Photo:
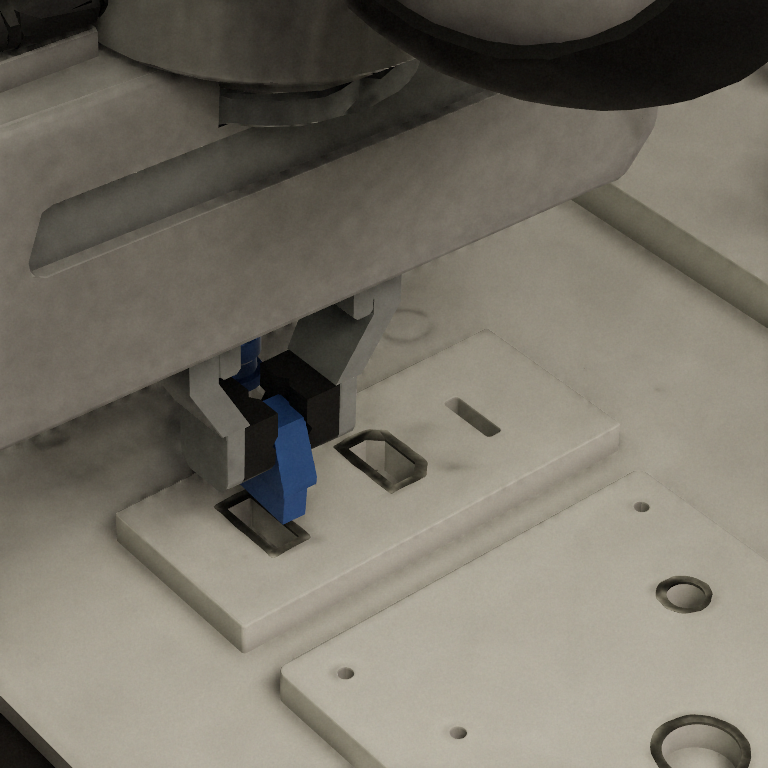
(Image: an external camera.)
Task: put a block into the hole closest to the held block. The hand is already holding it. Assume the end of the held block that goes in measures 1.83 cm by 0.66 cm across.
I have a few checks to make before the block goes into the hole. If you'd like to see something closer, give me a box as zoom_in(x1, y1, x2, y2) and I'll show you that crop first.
zoom_in(180, 440, 340, 600)
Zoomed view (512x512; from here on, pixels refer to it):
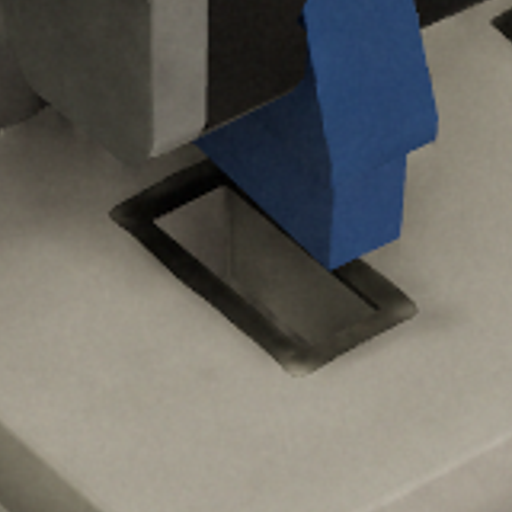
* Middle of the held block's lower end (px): (290, 183)
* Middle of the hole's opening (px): (263, 262)
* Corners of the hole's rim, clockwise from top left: (145, 216), (224, 175), (384, 309), (303, 351)
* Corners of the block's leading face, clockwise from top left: (179, 130), (252, 97), (401, 237), (328, 271)
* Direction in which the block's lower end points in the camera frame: [-0.07, 0.77, 0.64]
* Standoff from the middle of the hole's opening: 8.2 mm
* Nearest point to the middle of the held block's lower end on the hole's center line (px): (262, 177)
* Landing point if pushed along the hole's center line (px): (291, 268)
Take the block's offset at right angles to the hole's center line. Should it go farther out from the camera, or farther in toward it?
Farther out from the camera, 0.7 mm.
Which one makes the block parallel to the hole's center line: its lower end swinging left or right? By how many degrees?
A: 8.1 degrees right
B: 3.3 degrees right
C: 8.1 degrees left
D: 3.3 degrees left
B
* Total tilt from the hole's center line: 3.8 degrees
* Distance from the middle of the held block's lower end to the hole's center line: 2.1 mm
